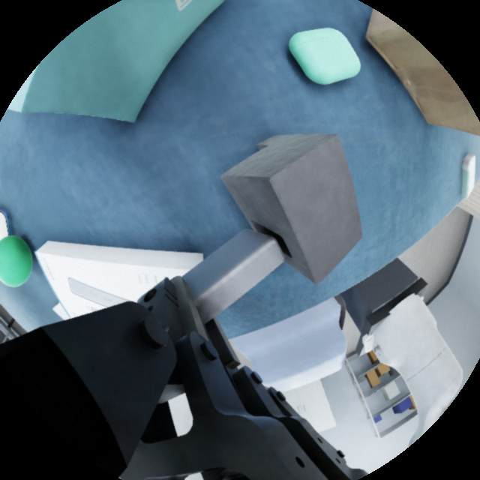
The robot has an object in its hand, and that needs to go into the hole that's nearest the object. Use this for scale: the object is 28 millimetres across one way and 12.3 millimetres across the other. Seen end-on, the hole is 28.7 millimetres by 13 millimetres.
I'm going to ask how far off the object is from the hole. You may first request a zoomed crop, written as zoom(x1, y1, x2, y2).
zoom(180, 170, 320, 310)
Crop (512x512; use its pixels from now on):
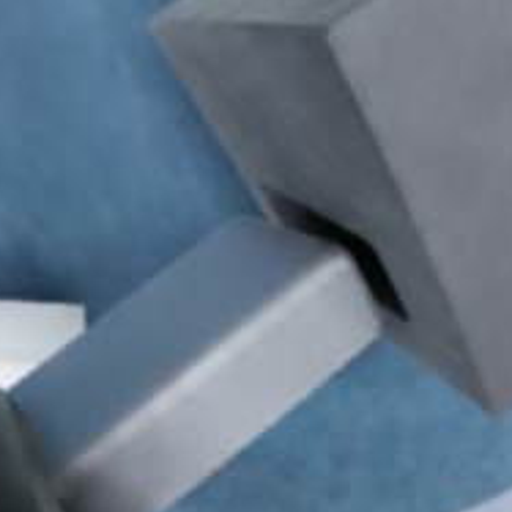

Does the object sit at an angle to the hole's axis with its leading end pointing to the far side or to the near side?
Far side

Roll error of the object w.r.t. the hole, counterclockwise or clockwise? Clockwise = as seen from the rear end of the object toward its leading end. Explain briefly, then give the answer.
Across its leading end, its midline runs from (288, 221) to (331, 297)
Matched to the hole, that would run from (291, 222) to (328, 295)
So it's rolled about 7° counterclockwise
So: Counterclockwise

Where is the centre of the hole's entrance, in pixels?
(327, 245)

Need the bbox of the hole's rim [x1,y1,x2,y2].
[255, 178, 413, 326]

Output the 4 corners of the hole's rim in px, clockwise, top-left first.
(255, 178), (372, 243), (413, 326), (296, 247)

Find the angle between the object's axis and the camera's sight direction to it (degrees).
73

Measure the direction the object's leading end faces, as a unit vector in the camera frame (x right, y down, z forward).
[0.78, -0.59, 0.20]

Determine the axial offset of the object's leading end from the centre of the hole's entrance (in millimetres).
2.9

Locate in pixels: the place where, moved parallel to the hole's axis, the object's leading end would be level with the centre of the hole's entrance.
(328, 246)
